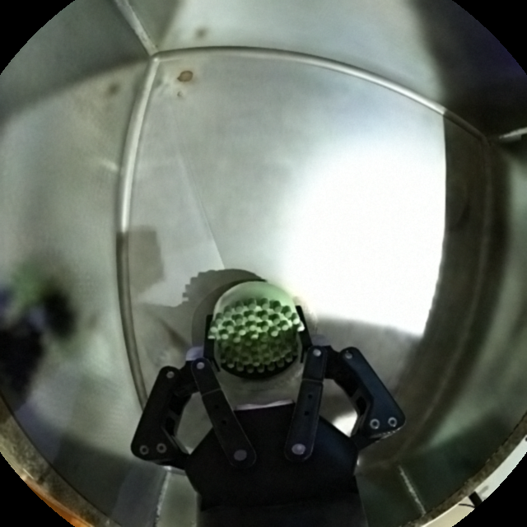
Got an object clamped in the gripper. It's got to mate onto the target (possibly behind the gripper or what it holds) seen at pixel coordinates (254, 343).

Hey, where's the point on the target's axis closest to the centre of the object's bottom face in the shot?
x=254, y=349
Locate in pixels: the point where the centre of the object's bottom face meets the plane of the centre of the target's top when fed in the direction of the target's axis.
x=254, y=308
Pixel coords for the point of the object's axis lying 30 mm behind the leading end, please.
x=256, y=341
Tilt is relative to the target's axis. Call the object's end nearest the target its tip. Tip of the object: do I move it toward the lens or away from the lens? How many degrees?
Away from the lens, 14°
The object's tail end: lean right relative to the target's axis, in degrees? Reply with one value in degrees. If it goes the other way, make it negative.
+2
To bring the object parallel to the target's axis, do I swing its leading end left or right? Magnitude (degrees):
right, 2°
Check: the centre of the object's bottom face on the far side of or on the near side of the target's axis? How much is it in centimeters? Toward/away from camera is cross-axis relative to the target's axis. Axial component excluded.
near side, 3.3 cm
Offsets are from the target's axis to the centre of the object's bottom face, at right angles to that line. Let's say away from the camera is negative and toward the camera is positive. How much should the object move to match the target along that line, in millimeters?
-33 mm
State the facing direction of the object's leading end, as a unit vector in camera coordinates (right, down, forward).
[-0.07, -0.41, 0.91]
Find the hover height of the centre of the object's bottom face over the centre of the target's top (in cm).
1.1 cm
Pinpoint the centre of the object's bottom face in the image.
x=254, y=314
